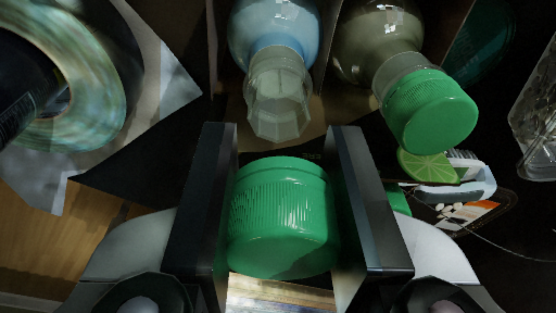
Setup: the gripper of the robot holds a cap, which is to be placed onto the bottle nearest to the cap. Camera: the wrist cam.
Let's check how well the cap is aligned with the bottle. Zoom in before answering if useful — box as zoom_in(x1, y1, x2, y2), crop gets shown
zoom_in(190, 30, 450, 290)
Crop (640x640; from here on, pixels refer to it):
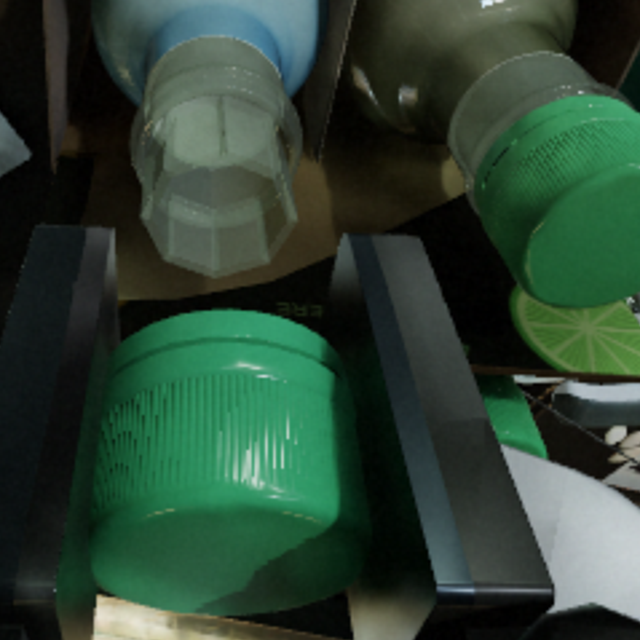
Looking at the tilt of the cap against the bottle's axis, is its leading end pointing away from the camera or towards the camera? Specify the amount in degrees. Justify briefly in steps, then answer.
If it were straight, the cap would be seen about 51° from end-on
It's seen about 55° from end-on
Its tail end leans 55 - 51 = 4° away from the camera, so its leading end points towards the camera
=> 4° towards
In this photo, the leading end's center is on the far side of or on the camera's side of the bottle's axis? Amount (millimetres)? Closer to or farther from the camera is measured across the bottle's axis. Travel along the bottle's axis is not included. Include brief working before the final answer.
Leading end at [223, 390], bottle at [220, 219]
Gap along the axis ≈ 28.7 mm
Pushed straight on, it lands at [215, 221]
Its miss has a component of 1.7 px away from the camera
Scale that way ≈ 6.11 px/mm
Offset = 1.7 / 6.11 = 0.3 mm
=> 0.3 mm to the far side
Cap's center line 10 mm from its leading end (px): [225, 479]
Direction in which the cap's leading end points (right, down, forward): [-0.01, -0.74, 0.67]
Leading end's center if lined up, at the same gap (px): [229, 388]
